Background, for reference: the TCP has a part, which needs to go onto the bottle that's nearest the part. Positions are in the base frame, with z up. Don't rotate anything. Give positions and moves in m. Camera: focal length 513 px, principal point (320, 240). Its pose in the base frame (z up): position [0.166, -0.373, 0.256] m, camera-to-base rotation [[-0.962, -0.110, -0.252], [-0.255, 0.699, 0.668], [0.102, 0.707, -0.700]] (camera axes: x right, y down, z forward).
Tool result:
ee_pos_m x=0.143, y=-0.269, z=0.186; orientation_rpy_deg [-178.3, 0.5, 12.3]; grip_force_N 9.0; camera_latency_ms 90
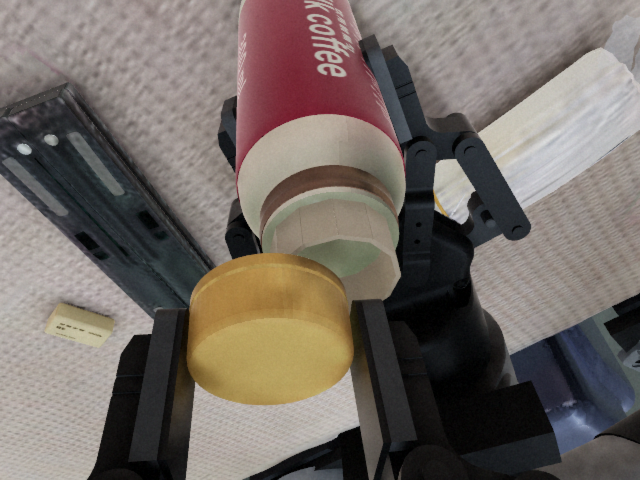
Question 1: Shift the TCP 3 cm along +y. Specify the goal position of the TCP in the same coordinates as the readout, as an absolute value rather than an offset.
x=0.143, y=-0.239, z=0.186
